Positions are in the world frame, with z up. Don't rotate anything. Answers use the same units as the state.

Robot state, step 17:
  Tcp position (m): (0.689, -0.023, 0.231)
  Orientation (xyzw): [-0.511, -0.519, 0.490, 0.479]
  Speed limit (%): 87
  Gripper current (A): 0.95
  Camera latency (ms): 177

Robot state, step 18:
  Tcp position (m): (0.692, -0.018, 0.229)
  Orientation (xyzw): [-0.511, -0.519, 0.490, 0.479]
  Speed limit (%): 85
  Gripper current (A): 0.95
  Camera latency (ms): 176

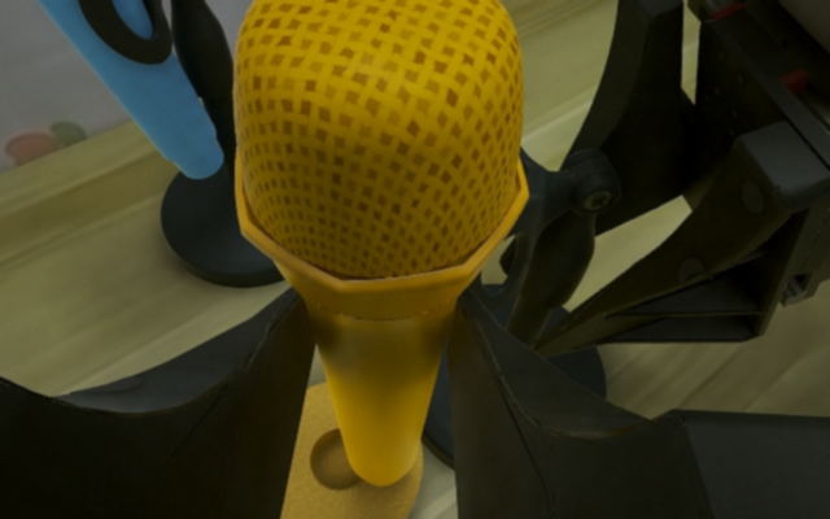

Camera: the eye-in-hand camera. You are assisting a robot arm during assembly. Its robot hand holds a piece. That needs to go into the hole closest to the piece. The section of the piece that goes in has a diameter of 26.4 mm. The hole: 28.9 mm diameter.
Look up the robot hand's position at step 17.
(0.689, -0.023, 0.231)
